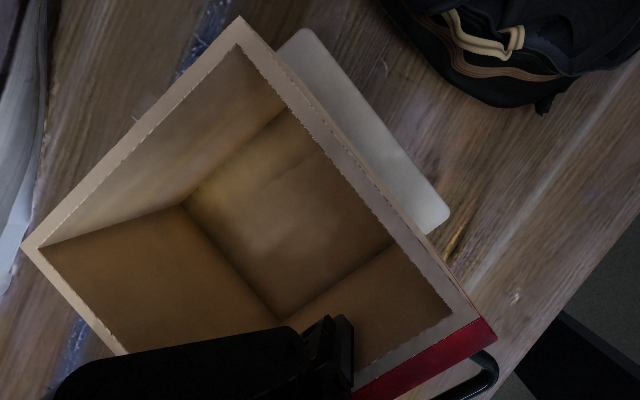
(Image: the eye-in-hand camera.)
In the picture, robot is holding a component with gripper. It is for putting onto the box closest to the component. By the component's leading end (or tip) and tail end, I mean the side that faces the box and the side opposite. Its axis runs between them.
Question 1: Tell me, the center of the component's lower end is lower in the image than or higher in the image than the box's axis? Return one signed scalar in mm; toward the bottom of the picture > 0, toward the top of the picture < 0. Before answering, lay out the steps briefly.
Leading end at [295, 222], box at [293, 199]
Gap along the axis ≈ 12.7 mm
Pushed straight on, it lands at [296, 217]
Its miss has a component of 17.6 px toward the bottom of the picture
Scale that way ≈ 1.49 px/mm
Offset = 17.6 / 1.49 = 11.8 mm
Final answer: 11.8
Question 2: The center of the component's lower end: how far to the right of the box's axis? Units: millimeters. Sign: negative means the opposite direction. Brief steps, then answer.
Leading end at [295, 222], box at [293, 199]
Gap along the axis ≈ 12.7 mm
Pushed straight on, it lands at [296, 217]
Its miss has a component of 3.0 px right
Scale that way ≈ 1.52 px/mm
Offset = 3.0 / 1.52 = 2.0 mm
Final answer: 2.0
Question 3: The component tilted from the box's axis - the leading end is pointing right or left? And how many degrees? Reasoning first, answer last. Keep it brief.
Leading end at [295, 222]
50 mm back along its center line: [271, 249]
If it were straight, that would be at [284, 252]
The difference has a component of 13.5 px left
At about 2.19 px/mm, that's 13.5 / 2.19 = 6.2 mm
Its tail end leans asin(6.2 / 50) = 7° that way, so its leading end points right
Final answer: right, 7°
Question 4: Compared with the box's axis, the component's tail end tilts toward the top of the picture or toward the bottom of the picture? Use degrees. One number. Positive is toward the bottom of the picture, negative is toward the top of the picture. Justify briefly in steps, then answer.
Leading end at [295, 222]
50 mm back along its center line: [271, 249]
If it were straight, that would be at [284, 252]
The difference has a component of 2.4 px toward the top of the picture
At about 2.07 px/mm, that's 2.4 / 2.07 = 1.2 mm
Its tail end leans asin(1.2 / 50) = 1° that way, so its leading end points toward the bottom of the picture
Final answer: -1
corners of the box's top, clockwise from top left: [131, 184], [306, 21], [455, 214], [283, 342]
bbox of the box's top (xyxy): [131, 21, 455, 342]
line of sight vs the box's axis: 13°
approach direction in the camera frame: [0.02, -0.20, 0.98]
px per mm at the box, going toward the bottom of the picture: 1.5
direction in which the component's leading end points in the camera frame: [0.14, -0.18, 0.97]
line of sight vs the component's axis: 19°
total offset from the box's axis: 12.0 mm
